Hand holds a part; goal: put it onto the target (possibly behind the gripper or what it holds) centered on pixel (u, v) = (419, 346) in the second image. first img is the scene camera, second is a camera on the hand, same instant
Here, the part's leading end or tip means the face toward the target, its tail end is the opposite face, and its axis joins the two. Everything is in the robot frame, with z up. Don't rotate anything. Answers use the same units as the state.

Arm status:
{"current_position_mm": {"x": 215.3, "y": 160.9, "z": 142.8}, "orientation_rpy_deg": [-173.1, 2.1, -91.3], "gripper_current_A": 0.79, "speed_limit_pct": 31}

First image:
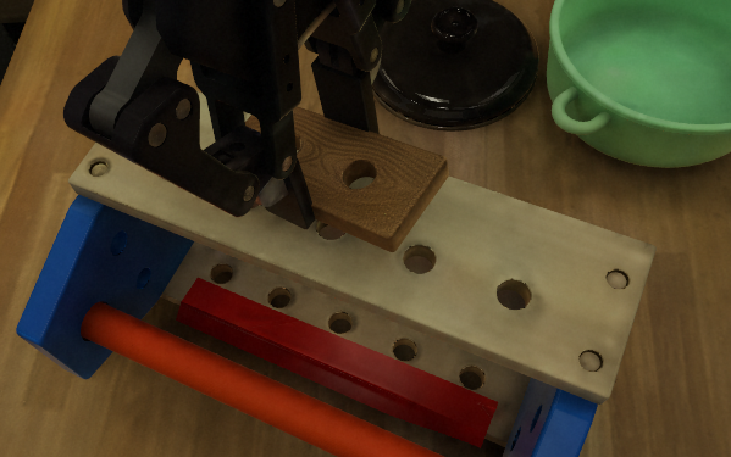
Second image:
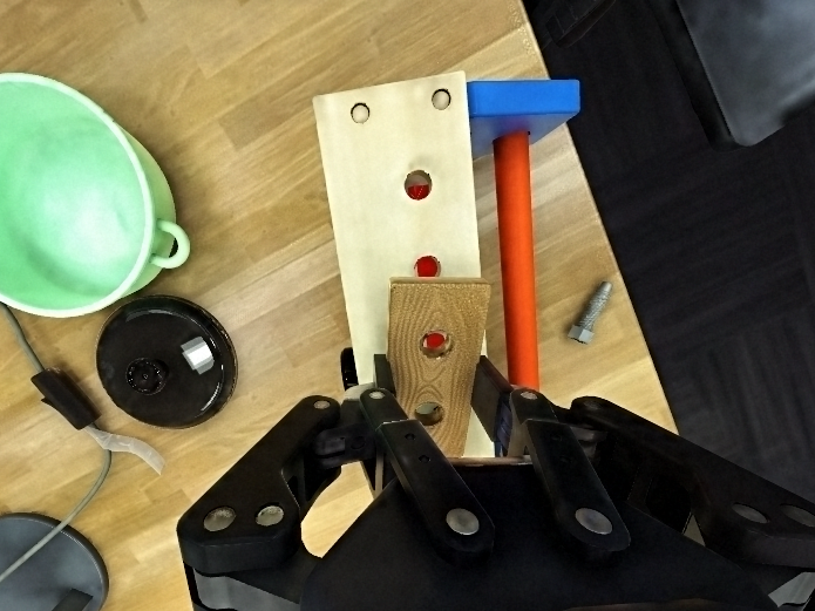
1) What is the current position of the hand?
{"x": 215.3, "y": 160.9, "z": 142.8}
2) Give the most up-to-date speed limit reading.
31%
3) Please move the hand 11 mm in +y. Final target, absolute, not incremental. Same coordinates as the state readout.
{"x": 215.3, "y": 171.9, "z": 142.8}
